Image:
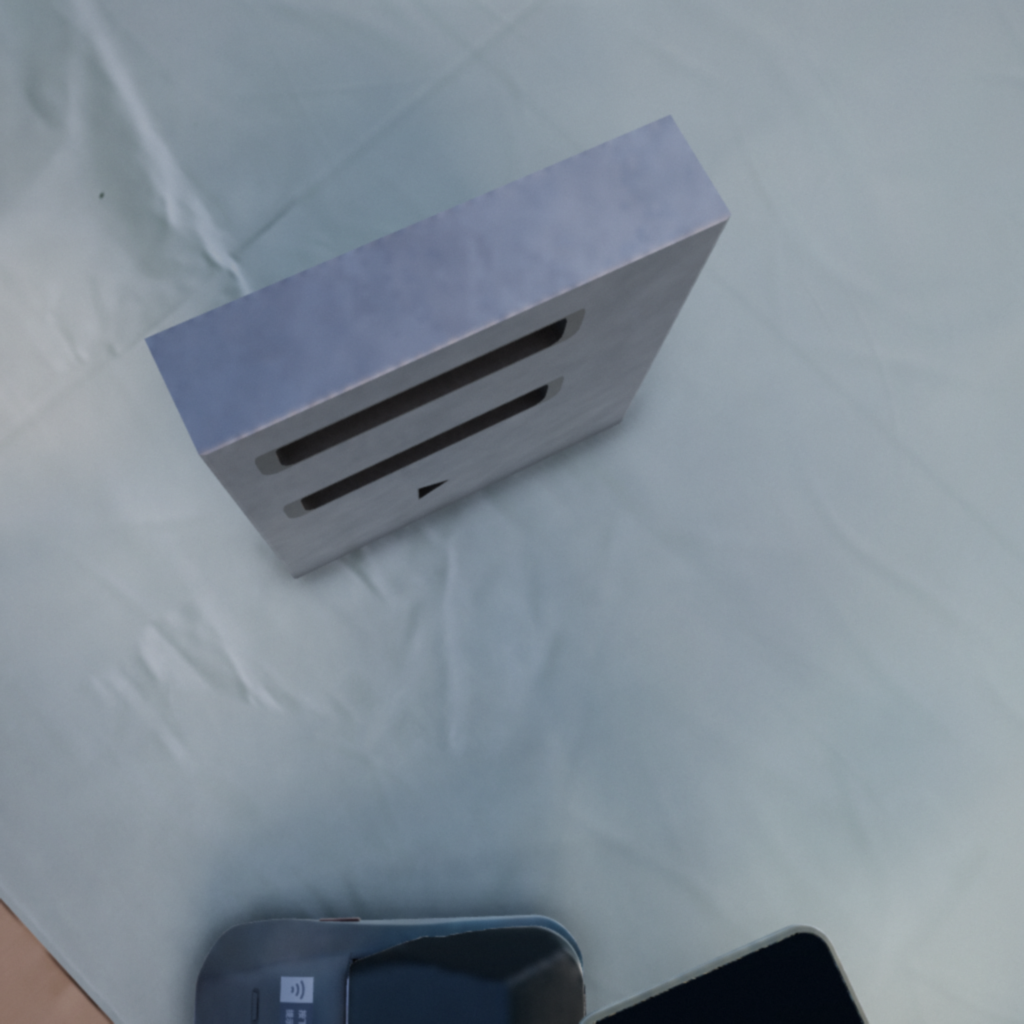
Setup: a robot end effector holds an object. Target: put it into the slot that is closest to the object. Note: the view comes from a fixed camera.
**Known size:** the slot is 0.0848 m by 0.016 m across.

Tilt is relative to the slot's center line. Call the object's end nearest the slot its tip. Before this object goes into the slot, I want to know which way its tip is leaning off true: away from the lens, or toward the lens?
Away from the lens
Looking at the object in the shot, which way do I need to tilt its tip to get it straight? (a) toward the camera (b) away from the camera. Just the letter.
a
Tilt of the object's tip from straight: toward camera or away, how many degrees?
Away, 10°
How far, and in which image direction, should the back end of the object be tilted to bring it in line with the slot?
5° to the right
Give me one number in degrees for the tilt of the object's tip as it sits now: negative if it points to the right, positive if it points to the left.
-5°
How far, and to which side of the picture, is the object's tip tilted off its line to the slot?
5° to the right
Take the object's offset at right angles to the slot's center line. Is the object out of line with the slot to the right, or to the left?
left
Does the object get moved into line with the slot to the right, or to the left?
right
